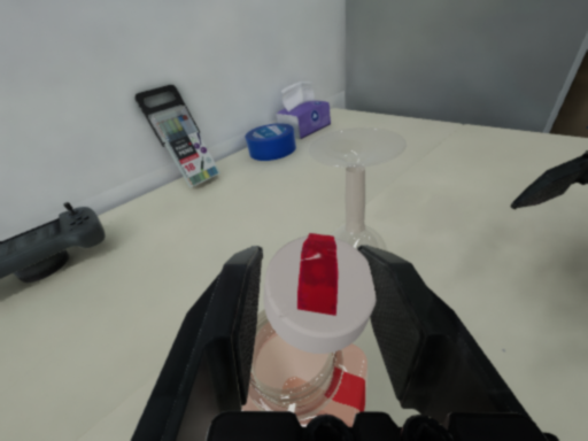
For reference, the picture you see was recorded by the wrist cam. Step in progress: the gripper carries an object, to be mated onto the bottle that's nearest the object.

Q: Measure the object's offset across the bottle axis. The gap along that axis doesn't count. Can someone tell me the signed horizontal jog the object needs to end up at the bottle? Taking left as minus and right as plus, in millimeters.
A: -14.6 mm
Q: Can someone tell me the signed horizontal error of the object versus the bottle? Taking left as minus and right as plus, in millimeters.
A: +14.6 mm
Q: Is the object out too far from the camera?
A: Yes
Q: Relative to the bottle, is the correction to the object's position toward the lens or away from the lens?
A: Toward the lens
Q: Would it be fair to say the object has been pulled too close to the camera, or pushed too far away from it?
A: pushed
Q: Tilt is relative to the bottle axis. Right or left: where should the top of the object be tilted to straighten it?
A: left
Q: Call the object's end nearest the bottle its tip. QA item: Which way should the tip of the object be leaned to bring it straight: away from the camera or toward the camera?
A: The tip should be leaned 14° toward the camera.
